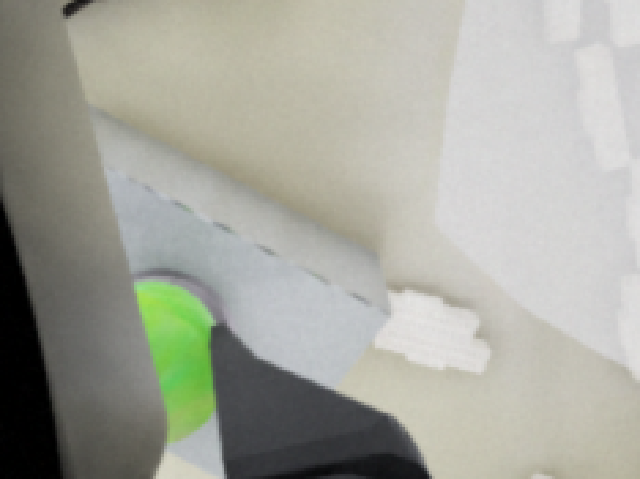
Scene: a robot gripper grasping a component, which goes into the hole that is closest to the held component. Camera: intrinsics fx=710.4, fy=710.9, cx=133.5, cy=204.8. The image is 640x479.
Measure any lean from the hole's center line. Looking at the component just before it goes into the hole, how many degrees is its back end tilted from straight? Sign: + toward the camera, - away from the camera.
+10.0°
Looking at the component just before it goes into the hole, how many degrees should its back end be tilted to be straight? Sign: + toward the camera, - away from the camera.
-10.0°
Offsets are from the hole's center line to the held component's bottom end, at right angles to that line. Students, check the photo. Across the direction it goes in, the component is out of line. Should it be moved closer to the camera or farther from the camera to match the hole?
Farther
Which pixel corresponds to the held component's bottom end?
(152, 342)
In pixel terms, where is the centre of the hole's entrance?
(166, 331)
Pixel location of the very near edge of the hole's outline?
(182, 279)
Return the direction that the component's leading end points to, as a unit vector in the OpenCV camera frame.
[0.07, -0.24, 0.97]
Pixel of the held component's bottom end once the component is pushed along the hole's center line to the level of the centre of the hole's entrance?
(164, 304)
